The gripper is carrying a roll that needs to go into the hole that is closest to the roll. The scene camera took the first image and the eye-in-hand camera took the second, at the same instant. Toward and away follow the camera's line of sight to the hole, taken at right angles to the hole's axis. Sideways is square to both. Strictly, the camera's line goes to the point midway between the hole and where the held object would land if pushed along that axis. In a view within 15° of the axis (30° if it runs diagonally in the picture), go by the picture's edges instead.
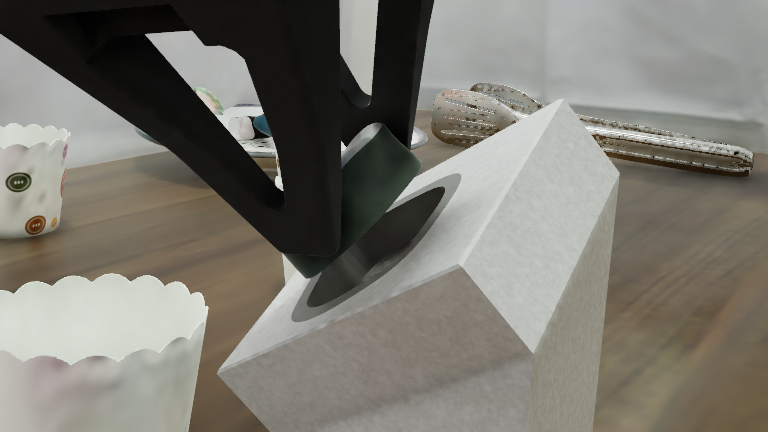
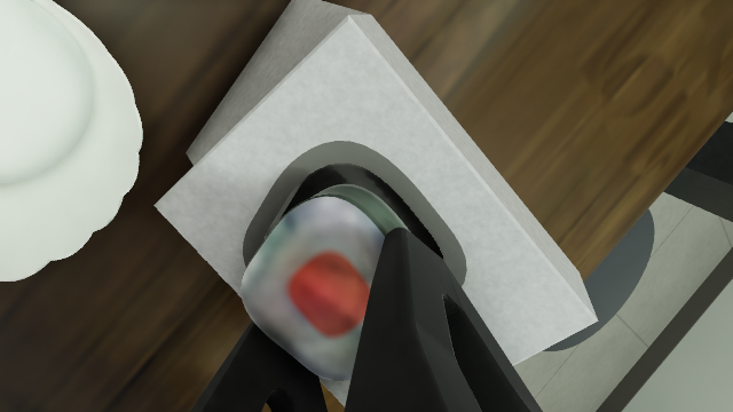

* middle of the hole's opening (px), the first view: (374, 245)
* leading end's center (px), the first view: (365, 222)
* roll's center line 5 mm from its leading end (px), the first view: (350, 207)
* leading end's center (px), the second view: (351, 271)
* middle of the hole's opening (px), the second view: (349, 254)
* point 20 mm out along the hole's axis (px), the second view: (324, 301)
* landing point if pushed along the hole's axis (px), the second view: (357, 259)
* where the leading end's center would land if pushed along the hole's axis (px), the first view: (380, 240)
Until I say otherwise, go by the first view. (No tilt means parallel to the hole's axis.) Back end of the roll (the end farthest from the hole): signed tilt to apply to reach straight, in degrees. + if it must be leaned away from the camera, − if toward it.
-7°
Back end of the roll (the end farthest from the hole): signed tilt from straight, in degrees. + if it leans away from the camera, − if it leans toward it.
7°
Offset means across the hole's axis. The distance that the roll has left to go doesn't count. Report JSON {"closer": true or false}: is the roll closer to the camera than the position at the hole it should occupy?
{"closer": true}
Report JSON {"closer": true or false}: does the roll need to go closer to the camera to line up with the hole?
{"closer": false}
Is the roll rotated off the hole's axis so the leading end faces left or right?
right
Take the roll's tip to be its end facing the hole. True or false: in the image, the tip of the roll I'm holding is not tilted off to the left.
True
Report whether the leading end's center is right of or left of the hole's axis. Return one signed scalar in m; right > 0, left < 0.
0.0018
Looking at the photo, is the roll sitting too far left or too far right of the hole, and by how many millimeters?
Too far right, 1.8 mm
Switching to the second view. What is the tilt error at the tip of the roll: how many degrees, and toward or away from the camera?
5° away from the camera
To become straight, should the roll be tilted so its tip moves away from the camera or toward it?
It should be tilted so its tip moves toward the camera.
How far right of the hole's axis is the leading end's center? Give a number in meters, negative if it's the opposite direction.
0.0020
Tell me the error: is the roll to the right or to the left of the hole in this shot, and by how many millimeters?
To the right, 2.0 millimeters
